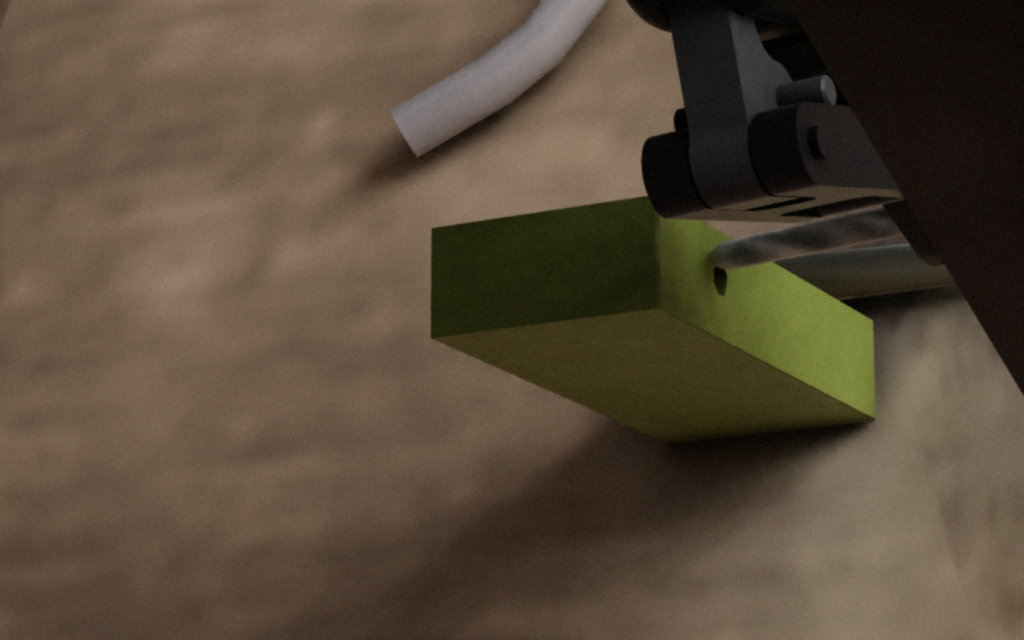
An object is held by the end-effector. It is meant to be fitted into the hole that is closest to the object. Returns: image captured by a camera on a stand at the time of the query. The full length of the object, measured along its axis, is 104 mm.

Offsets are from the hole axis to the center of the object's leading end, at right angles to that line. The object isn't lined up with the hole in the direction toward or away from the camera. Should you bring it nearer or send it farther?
Farther
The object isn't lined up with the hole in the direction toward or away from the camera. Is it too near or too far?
Too near
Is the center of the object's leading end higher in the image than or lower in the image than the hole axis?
higher
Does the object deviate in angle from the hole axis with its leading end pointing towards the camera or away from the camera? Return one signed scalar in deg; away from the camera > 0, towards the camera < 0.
-1
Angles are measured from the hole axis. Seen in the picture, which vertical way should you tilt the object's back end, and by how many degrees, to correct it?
Down, 3°
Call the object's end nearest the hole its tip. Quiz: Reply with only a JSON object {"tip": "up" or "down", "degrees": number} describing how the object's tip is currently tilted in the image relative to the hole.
{"tip": "down", "degrees": 3}
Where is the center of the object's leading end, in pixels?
[709, 259]
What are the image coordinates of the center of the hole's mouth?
[720, 279]
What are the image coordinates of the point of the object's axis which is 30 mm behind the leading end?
[867, 226]
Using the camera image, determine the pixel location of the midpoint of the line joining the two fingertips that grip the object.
[972, 186]
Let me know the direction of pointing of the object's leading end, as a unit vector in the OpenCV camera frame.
[-0.88, 0.18, 0.45]
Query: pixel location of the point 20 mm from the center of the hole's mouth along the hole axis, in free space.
[825, 265]
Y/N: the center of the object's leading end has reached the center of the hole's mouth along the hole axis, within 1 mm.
yes
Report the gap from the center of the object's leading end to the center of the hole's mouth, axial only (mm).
0.4 mm
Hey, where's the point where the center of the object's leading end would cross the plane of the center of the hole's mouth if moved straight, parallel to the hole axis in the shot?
[706, 259]
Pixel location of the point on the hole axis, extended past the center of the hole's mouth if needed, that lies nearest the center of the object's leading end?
[722, 278]
